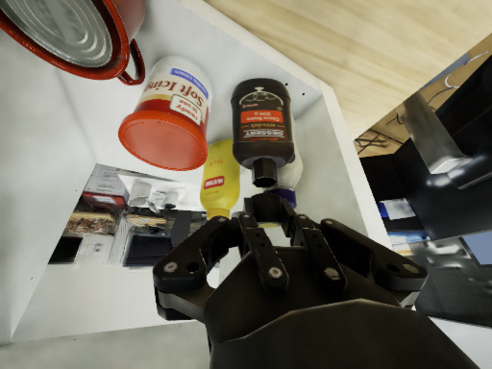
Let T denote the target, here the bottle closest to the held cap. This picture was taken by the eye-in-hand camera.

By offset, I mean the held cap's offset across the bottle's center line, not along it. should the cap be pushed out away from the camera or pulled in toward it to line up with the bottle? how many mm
pulled in toward the camera, 3.6 mm
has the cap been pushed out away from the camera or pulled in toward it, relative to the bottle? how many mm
pushed out away from the camera, 3.6 mm
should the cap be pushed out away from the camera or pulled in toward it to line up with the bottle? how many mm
pulled in toward the camera, 3.6 mm
